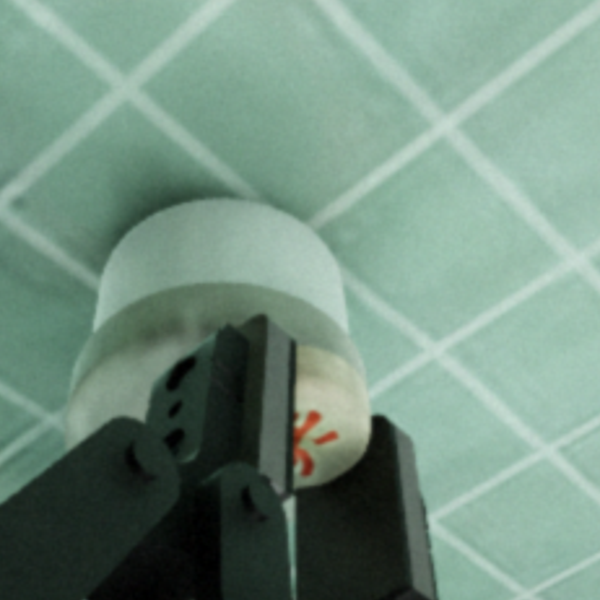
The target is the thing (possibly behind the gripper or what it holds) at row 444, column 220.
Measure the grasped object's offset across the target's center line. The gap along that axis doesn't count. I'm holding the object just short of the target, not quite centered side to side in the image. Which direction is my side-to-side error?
Rightward.
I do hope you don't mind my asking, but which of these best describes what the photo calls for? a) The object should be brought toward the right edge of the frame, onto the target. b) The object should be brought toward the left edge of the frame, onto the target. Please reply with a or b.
b
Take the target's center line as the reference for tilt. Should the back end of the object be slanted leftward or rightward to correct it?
It should be slanted rightward.
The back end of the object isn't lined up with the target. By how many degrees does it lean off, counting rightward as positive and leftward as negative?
-4°
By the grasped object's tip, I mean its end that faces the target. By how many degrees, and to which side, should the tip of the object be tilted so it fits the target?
4° to the left
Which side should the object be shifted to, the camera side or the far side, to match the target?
The far side, 13.2 mm.
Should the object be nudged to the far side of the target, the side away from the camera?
Yes
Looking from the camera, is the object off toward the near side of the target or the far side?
Near side
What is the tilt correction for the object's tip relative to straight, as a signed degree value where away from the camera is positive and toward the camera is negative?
-3°
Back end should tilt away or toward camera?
away
